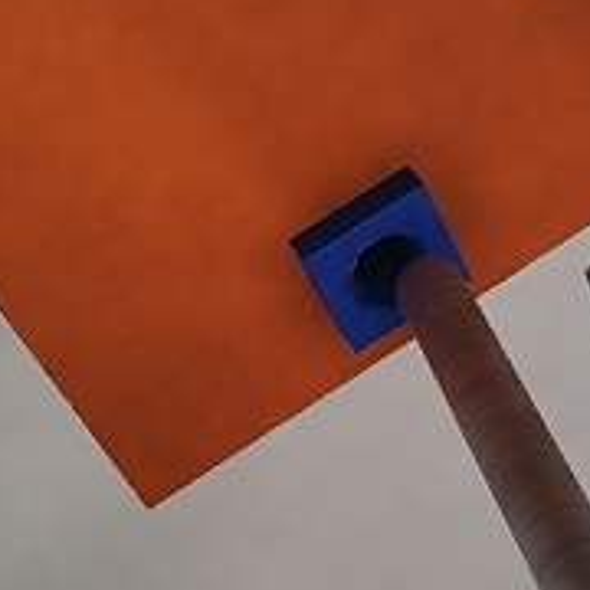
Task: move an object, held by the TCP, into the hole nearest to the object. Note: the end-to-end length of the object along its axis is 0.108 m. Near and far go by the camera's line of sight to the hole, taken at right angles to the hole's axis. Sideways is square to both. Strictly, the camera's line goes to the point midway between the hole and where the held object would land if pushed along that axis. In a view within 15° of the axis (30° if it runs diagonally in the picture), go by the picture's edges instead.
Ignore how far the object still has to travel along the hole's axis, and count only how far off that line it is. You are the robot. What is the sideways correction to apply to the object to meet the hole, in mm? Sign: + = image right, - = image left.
-2.9 mm
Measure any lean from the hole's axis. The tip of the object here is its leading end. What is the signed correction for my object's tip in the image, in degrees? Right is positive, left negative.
-7°
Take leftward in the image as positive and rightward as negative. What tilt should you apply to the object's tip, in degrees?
7°
